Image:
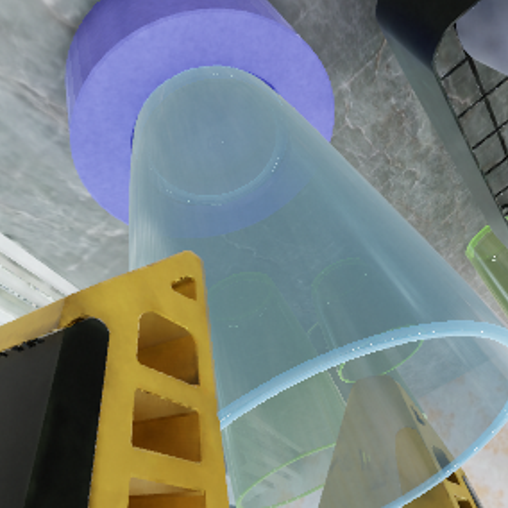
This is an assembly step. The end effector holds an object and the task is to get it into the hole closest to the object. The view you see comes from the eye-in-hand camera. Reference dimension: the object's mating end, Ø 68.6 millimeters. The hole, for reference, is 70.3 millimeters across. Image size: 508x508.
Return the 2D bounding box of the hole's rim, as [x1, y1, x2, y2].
[130, 67, 291, 206]
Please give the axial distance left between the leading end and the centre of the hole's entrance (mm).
3.6
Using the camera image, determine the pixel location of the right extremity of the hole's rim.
[290, 113]
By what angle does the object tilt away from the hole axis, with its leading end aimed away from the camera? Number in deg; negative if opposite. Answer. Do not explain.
6
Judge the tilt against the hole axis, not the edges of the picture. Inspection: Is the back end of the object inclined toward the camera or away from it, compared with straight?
The back end is inclined 6° toward the camera.
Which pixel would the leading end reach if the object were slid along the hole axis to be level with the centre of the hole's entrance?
[212, 135]
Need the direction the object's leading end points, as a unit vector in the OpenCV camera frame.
[-0.34, -0.60, 0.72]
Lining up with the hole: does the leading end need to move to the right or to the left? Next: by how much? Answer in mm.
0.1 mm right
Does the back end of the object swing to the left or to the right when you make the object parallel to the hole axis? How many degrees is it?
1° right
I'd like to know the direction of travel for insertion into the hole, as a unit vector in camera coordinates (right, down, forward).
[-0.38, -0.67, 0.64]
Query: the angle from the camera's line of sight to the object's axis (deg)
30
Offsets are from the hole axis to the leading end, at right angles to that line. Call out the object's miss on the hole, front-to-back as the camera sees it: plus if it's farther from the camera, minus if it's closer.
-5.3 mm
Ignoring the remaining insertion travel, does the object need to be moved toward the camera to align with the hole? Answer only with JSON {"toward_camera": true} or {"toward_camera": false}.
{"toward_camera": false}
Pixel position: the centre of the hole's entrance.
[216, 144]
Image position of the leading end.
[214, 140]
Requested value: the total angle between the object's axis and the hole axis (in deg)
6
